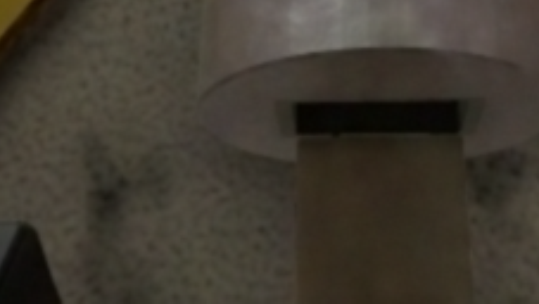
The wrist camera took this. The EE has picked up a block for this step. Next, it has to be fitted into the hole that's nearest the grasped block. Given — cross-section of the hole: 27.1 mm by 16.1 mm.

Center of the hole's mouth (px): (379, 118)
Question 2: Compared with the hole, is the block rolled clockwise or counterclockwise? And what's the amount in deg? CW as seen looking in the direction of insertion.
2 deg counterclockwise
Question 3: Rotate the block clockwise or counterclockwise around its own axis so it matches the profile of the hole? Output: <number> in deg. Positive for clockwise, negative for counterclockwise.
2
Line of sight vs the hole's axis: 72 deg
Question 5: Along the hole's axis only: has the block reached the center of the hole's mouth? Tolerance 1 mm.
No
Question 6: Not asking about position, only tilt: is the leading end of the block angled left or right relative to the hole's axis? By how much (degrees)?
0 deg
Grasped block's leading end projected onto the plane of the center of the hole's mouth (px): (379, 123)
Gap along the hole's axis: 3.9 mm
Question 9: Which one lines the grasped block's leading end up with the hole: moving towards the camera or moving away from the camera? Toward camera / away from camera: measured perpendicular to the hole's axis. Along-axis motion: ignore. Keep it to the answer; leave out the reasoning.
Towards
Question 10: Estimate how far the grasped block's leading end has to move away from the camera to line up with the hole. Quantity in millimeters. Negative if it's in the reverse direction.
-2.7
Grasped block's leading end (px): (380, 148)
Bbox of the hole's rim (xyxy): [290, 100, 470, 134]
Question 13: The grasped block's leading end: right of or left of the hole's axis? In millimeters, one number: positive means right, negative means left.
0.0
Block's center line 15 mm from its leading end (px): (383, 247)
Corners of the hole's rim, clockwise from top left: (290, 102), (470, 100), (460, 132), (295, 134)
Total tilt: 1 deg
